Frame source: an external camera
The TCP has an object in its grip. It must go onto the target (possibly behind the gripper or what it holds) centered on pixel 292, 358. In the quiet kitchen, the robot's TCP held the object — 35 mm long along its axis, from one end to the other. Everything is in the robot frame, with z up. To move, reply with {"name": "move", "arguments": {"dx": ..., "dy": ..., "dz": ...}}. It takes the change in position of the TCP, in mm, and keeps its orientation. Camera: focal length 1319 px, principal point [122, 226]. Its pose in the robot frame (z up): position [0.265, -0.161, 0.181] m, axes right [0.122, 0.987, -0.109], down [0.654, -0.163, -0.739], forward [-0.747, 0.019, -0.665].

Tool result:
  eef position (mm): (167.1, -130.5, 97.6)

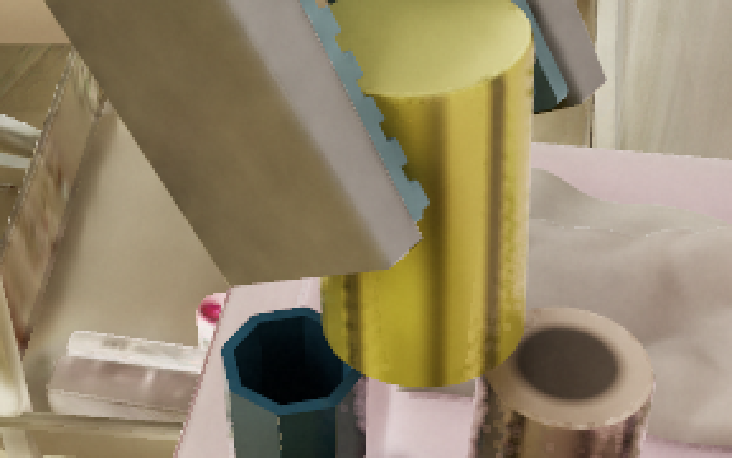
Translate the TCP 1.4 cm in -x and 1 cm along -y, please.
{"name": "move", "arguments": {"dx": -14.0, "dy": -10.0, "dz": 0.0}}

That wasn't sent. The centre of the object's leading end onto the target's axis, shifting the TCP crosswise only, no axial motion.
{"name": "move", "arguments": {"dx": -2.7, "dy": -13.5, "dz": 0.0}}
